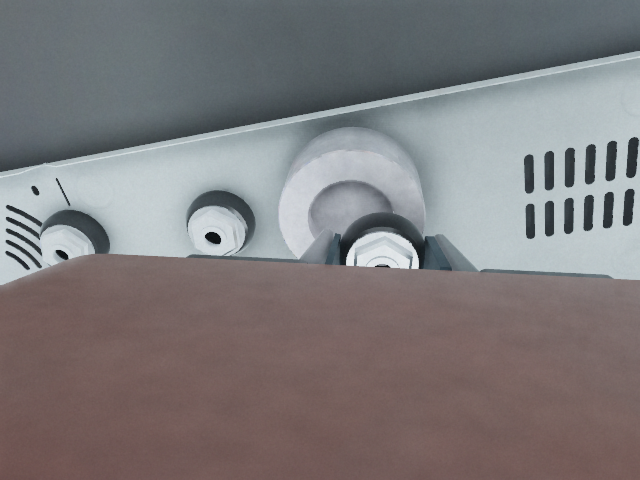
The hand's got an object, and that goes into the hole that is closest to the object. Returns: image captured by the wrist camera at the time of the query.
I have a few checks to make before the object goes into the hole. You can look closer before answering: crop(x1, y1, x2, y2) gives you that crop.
crop(290, 100, 540, 350)
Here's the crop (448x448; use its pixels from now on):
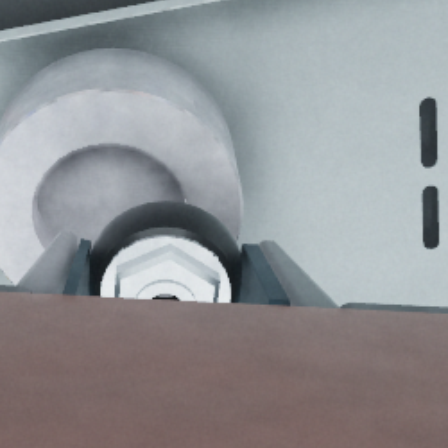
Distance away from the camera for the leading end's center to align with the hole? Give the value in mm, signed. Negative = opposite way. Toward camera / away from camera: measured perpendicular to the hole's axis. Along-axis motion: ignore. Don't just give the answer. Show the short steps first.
Leading end at [164, 271], hole at [109, 215]
Gap along the axis ≈ 14.3 mm
Pushed straight in, it lands at [163, 235]
Its miss has a component of 19.8 px away from the camera
Scale that way ≈ 4.27 px/mm
Offset = 19.8 / 4.27 = 4.6 mm
=> -4.6
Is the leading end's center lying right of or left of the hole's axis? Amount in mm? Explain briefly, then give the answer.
Leading end at [164, 271], hole at [109, 215]
Gap along the axis ≈ 14.3 mm
Pushed straight in, it lands at [163, 235]
Its miss has a component of 54.5 px right
Scale that way ≈ 4.87 px/mm
Offset = 54.5 / 4.87 = 11.2 mm
=> Right, 11.2 mm
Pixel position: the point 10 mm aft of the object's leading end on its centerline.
[165, 296]
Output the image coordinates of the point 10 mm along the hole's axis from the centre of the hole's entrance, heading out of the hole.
[107, 238]
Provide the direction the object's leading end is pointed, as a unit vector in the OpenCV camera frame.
[0.10, -0.45, 0.89]
